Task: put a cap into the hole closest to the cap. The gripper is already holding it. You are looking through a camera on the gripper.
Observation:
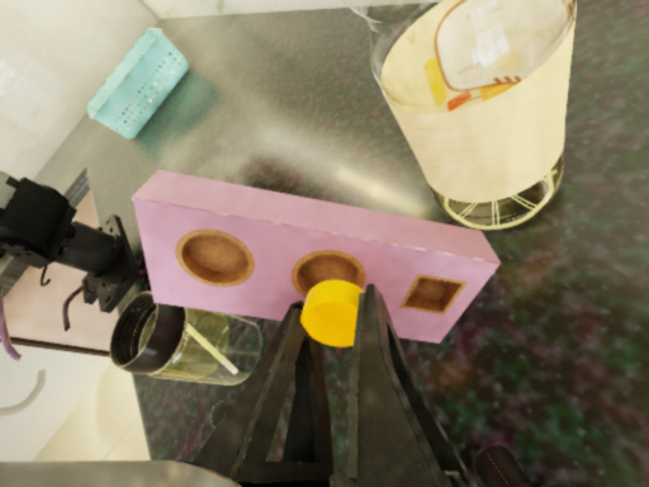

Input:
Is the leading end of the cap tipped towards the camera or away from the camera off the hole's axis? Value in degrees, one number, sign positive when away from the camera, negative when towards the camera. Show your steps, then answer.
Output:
If it were straight, the cap would be seen about 50° from end-on
It's seen about 48° from end-on
Its back end leans 50 - 48 = 2° towards the camera, so its leading end points away from the camera
Answer: 2
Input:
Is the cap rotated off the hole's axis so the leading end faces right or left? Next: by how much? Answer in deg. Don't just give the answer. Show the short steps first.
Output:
Leading end at x=338, y=302
10 mm back along its center line: x=335, y=320
If it were straight, that would be at x=339, y=320
The difference has a component of 3.3 px left
At about 2.4 px/mm, that's 3.3 / 2.4 = 1.4 mm
Its back end leans asin(1.4 / 10) = 8° that way, so its leading end points right
Answer: right, 8°
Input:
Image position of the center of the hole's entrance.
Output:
x=328, y=278
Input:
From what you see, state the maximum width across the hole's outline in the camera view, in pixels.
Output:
63 px
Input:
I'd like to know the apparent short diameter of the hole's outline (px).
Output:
45 px
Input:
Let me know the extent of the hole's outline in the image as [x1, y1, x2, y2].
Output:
[296, 254, 359, 299]
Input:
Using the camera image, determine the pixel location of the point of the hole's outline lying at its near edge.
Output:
x=327, y=254
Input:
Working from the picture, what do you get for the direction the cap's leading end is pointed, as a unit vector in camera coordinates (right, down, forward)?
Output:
[0.16, -0.59, 0.79]
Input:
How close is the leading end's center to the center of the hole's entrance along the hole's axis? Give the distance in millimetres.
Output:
16.6 mm
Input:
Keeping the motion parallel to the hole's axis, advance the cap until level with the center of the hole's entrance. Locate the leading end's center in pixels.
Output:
x=338, y=275
